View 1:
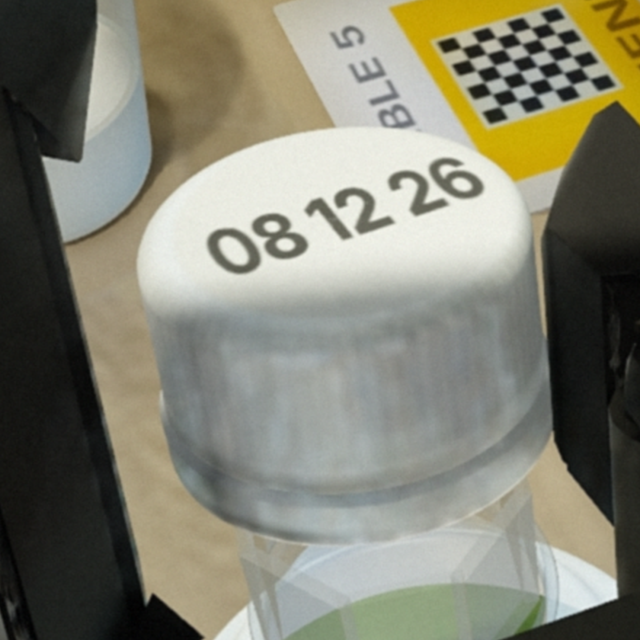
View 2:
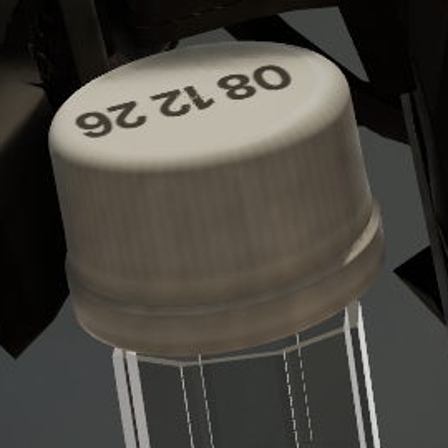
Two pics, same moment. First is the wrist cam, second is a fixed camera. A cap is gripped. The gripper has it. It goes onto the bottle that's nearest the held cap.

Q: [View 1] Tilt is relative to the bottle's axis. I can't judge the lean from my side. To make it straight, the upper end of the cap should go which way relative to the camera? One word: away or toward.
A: toward
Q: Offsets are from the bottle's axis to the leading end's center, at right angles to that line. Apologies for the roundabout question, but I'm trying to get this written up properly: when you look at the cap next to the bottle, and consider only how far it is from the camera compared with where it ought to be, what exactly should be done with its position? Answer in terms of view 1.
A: Move it closer to the camera
